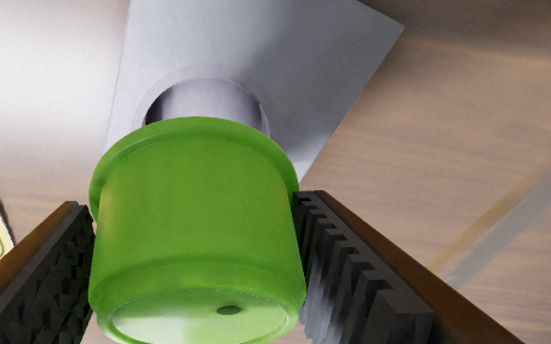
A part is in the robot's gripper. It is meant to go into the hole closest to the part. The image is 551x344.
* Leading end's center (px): [193, 206]
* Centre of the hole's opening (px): [204, 148]
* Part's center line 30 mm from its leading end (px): [197, 322]
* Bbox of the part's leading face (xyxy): [90, 114, 297, 259]
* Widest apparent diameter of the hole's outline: 131 px
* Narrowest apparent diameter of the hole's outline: 126 px
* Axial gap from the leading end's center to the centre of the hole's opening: 54.7 mm
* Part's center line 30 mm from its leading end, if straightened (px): [192, 301]
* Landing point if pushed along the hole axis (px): [193, 129]
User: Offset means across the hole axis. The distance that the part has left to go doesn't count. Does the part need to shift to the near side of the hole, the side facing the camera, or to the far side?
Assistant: far
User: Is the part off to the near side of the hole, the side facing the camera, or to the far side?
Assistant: near
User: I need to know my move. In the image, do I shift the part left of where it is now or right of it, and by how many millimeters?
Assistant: Right of it, 3.9 mm
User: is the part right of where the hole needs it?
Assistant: no
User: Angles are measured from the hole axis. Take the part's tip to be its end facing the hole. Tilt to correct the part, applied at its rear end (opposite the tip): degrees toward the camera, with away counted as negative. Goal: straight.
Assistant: 15°
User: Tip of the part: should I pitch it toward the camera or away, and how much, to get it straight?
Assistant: Away, 15°
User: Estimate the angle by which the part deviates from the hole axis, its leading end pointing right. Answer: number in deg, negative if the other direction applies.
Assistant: -1
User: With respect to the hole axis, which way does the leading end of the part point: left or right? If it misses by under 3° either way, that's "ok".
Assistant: ok
